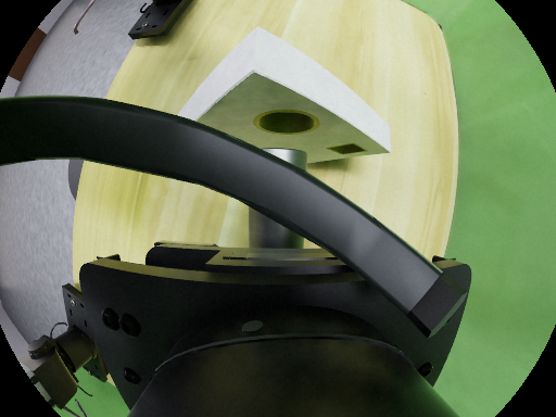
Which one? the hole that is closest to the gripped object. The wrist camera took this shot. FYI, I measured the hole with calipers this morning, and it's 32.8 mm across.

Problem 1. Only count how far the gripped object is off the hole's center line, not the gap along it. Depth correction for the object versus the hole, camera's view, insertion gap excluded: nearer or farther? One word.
farther

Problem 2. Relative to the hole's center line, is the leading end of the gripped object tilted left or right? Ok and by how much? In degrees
0°

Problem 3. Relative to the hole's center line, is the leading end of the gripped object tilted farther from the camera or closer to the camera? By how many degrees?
8° closer

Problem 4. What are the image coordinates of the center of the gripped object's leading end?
(278, 151)

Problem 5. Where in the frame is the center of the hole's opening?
(286, 123)

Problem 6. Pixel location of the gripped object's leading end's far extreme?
(278, 155)

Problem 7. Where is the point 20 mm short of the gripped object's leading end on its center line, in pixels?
(277, 188)

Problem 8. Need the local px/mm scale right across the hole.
1.7

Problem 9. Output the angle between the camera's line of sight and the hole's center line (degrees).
68

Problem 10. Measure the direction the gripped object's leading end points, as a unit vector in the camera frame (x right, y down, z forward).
[0.03, -0.99, -0.15]

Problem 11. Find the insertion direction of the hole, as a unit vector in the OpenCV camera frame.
[0.02, -1.00, -0.02]

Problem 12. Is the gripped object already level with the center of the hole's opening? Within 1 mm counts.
no

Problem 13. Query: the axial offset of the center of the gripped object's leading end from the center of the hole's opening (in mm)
18.2

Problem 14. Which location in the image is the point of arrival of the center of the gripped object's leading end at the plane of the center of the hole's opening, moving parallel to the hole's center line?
(279, 121)

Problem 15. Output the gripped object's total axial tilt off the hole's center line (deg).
8
